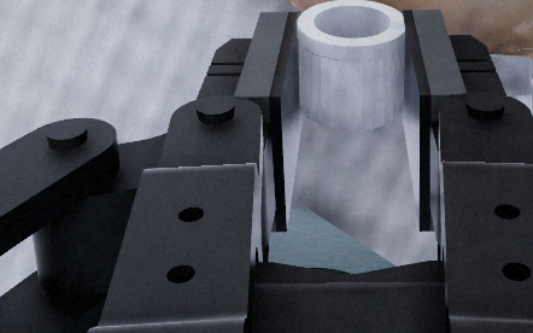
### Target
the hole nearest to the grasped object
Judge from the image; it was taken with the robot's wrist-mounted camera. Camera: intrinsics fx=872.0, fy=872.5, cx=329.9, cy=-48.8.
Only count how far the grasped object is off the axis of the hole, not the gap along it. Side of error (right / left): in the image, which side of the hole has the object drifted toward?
Right

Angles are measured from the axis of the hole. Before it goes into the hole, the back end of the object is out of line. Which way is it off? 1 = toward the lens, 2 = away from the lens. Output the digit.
1

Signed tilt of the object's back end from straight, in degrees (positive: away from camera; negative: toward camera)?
-20°

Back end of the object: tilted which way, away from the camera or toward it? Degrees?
Toward the camera, 20°
